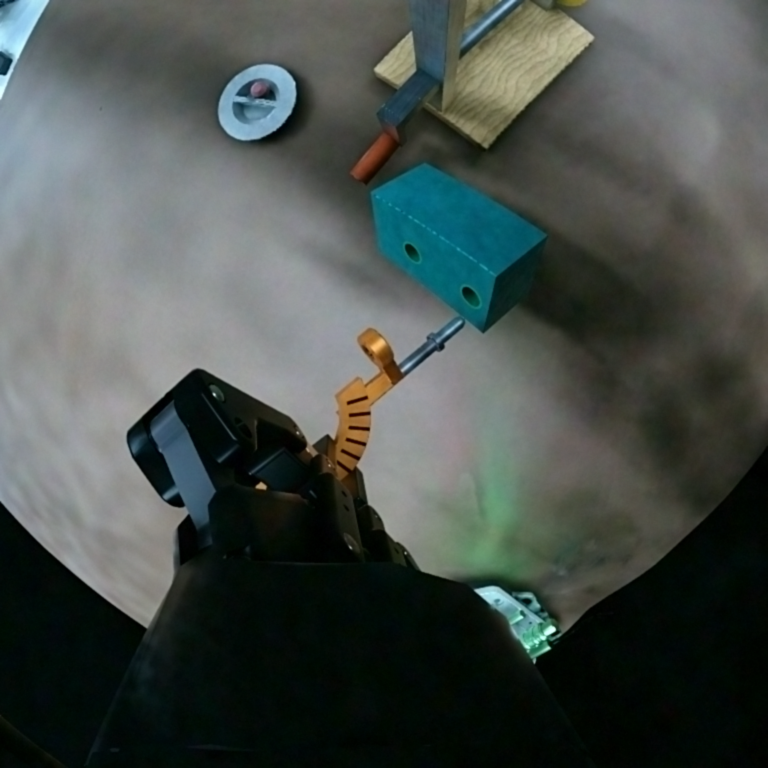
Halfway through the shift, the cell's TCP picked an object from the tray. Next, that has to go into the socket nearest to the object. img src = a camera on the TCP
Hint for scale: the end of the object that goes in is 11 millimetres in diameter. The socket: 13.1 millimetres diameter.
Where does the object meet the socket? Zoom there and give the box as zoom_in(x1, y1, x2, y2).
zoom_in(410, 260, 510, 360)
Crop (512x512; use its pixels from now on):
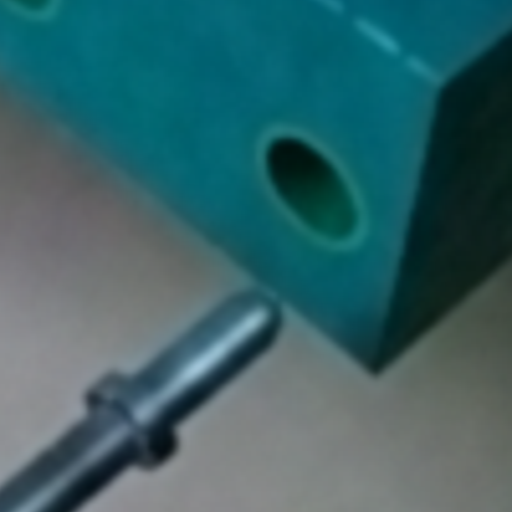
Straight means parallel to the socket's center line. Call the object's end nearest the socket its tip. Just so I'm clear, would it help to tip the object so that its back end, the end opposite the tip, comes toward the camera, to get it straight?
Yes
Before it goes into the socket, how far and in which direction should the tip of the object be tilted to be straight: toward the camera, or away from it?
3.5° away from the camera
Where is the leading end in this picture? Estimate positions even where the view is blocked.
(268, 305)
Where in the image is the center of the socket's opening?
(311, 188)
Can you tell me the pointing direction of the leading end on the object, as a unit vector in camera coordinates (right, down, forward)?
[0.76, -0.64, 0.15]
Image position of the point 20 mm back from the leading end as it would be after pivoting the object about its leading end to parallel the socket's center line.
(135, 416)
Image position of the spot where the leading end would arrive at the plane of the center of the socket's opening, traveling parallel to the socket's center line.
(342, 244)
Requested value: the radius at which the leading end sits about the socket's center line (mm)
7.1
